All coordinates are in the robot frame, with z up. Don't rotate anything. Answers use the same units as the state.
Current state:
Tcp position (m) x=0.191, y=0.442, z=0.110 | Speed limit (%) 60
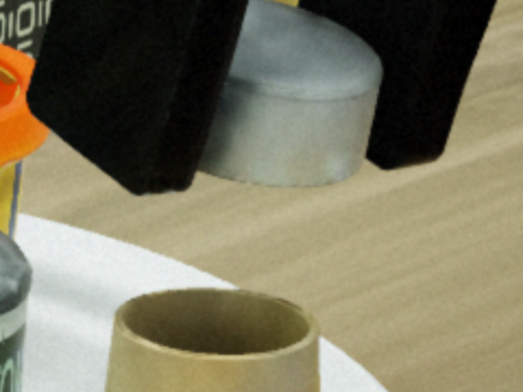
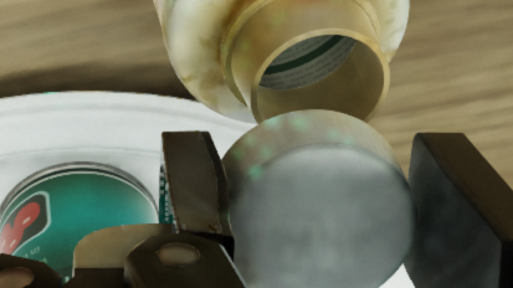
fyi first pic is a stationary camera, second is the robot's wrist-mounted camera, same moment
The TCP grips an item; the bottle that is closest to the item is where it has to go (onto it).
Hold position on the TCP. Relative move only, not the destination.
x=0.000, y=0.000, z=0.000
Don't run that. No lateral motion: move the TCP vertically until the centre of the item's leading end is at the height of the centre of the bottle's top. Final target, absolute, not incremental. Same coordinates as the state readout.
x=0.191, y=0.442, z=0.092
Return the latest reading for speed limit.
60%
